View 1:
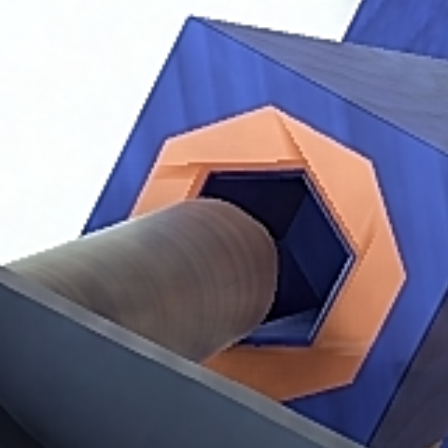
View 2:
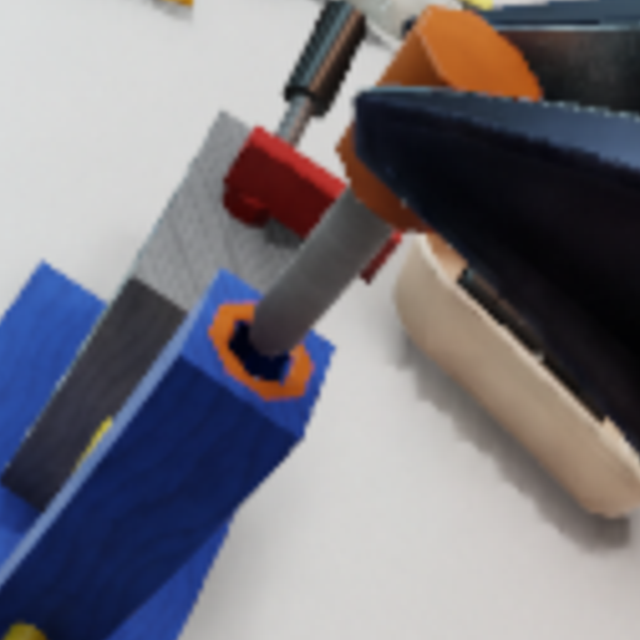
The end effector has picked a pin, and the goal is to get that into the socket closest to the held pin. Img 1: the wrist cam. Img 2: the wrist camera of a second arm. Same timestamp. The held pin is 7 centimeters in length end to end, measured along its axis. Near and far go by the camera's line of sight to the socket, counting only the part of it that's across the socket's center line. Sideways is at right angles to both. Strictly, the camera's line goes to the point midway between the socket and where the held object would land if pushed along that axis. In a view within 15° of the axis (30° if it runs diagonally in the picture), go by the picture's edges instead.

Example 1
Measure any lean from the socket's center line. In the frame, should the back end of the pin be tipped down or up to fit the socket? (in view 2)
up

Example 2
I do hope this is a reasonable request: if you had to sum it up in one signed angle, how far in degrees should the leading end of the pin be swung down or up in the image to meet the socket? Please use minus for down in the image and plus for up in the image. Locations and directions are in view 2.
-2°

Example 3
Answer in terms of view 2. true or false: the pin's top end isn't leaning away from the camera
true

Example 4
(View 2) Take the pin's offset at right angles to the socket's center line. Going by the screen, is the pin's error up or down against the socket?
The error is up on the screen.
